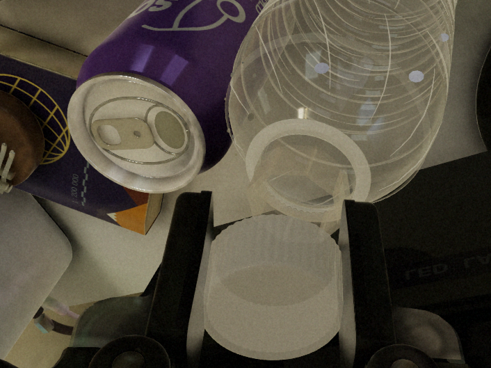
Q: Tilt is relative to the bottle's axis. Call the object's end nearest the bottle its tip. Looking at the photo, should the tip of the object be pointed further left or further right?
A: It should be pointed further right.
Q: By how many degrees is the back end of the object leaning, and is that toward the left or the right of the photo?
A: 12°, toward the right.
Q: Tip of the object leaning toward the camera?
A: No
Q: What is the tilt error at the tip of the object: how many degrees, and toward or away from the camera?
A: 4° away from the camera
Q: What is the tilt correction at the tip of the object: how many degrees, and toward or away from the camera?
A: 4° toward the camera
